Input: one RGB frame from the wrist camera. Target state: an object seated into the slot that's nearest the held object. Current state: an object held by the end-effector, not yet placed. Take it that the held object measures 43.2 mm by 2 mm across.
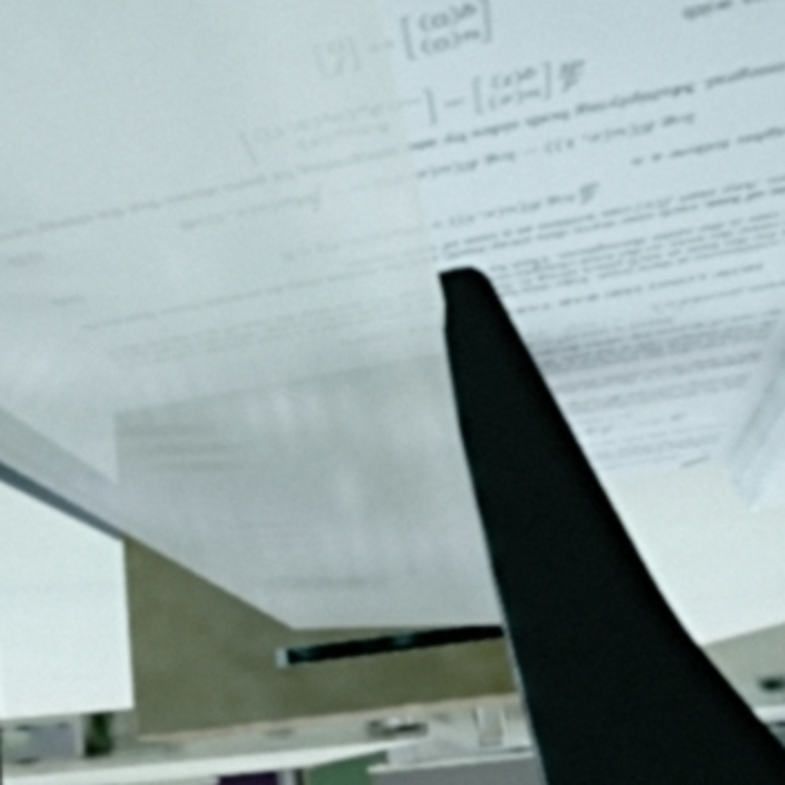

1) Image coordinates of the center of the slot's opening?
(393, 643)

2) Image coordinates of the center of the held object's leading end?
(399, 621)

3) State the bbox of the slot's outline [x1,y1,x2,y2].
[285, 620, 505, 665]

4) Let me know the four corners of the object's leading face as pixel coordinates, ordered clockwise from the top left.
(293, 618), (509, 613), (510, 623), (293, 628)

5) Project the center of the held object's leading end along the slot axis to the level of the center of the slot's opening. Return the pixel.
(401, 622)

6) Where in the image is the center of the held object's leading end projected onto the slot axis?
(390, 641)

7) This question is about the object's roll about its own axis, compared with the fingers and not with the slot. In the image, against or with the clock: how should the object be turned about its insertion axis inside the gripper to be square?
against the clock

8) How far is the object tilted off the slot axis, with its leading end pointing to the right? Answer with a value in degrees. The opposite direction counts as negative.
-1

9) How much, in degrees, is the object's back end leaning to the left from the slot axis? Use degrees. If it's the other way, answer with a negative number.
-1

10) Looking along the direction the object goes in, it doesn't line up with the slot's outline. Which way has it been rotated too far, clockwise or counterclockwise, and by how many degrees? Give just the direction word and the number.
clockwise 6

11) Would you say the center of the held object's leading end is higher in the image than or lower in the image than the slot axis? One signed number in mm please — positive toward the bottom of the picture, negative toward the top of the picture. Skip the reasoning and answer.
-4.1

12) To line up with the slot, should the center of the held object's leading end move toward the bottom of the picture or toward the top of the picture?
Down

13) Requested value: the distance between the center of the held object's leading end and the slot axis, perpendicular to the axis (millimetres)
4.5
